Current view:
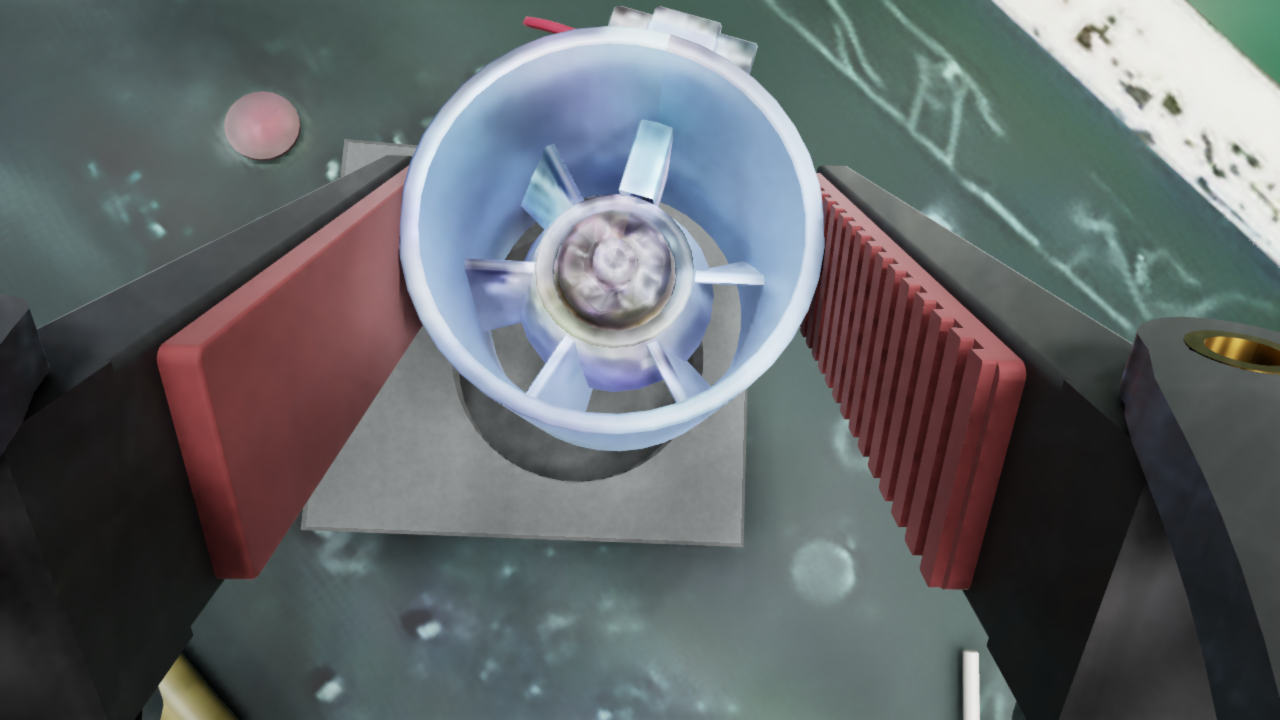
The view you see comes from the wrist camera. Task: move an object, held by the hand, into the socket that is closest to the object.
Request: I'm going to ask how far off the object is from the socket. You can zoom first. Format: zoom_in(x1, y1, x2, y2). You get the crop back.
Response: zoom_in(310, 20, 860, 570)
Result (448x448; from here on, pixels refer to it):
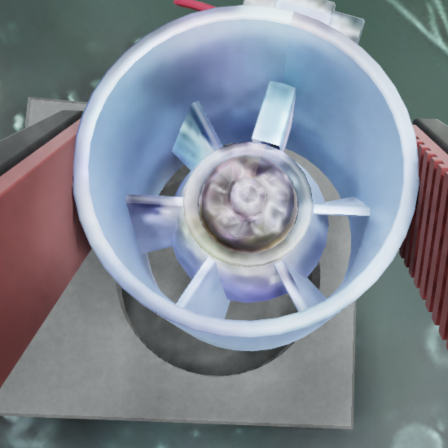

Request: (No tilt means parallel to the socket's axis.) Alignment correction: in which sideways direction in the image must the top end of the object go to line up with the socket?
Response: Right

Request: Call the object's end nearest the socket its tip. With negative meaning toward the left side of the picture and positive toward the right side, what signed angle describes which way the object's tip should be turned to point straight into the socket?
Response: -5°

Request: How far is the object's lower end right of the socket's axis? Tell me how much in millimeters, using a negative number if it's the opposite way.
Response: +6.4

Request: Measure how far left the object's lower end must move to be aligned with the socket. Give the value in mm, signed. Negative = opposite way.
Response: +6.4

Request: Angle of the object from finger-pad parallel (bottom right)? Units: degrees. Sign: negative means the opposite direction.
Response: 0

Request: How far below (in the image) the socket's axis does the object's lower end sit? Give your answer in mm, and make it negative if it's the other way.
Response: -3.9

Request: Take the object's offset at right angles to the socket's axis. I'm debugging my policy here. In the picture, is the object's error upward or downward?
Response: Upward

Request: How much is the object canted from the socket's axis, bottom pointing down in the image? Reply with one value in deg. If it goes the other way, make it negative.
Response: +1

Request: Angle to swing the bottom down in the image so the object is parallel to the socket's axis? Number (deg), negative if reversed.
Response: -1

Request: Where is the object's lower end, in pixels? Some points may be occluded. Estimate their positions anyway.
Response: [249, 239]

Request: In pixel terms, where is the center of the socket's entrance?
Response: [219, 272]

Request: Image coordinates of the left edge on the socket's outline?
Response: [115, 270]

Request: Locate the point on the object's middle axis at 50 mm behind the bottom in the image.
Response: [247, 172]

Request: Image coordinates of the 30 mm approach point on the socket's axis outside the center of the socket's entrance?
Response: [223, 253]

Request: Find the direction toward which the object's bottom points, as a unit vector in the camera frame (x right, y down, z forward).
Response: [-0.02, 0.17, 0.99]

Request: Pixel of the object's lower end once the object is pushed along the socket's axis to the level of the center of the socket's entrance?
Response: [241, 259]

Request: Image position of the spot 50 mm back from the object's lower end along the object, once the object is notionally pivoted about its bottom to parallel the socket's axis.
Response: [273, 178]

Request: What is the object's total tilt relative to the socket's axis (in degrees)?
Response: 5°
